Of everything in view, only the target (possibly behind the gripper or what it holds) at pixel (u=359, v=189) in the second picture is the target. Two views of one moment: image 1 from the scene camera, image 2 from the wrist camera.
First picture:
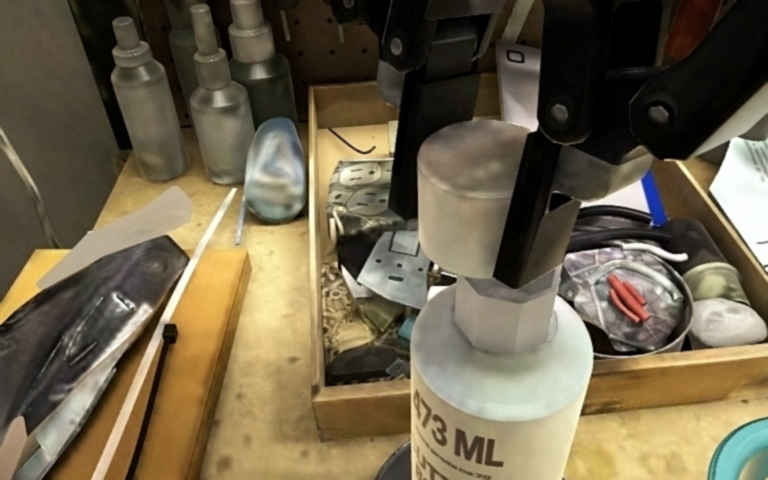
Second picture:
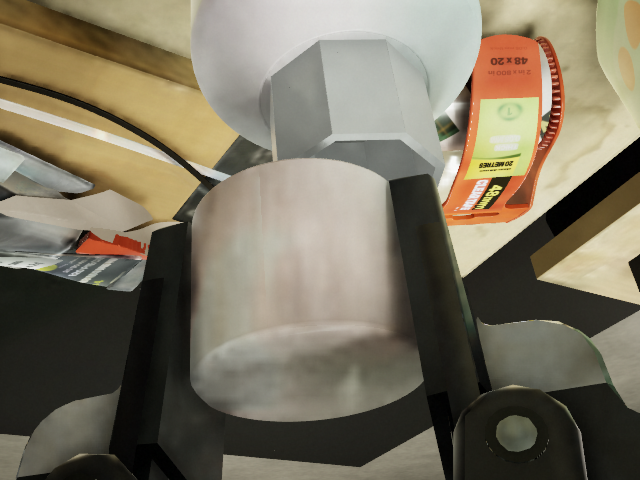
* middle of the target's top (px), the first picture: (510, 266)
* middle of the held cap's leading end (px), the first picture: (480, 236)
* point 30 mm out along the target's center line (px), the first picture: (522, 168)
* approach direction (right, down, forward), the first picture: [0.03, 0.76, 0.65]
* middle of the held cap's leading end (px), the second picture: (299, 224)
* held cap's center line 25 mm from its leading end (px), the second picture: (312, 378)
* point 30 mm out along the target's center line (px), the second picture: (389, 370)
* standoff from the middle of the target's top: 4.1 mm
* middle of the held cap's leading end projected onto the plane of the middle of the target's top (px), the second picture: (297, 203)
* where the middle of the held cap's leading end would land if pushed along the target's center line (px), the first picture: (479, 248)

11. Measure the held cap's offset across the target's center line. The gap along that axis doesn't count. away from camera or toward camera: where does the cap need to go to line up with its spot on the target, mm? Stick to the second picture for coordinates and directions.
toward camera, 1.6 mm

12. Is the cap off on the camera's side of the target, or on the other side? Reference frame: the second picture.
the other side

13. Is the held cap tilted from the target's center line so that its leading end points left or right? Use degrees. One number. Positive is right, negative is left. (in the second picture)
1

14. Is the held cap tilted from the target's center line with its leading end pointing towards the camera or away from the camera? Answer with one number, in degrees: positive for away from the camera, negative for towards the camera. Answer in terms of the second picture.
-1

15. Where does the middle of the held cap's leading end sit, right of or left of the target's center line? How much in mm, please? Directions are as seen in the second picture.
left, 9.9 mm

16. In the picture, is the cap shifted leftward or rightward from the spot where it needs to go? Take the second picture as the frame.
It's shifted leftward.

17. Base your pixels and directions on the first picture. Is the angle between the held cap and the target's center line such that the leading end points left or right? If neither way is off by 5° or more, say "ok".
ok

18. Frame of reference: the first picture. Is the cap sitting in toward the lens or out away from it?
out
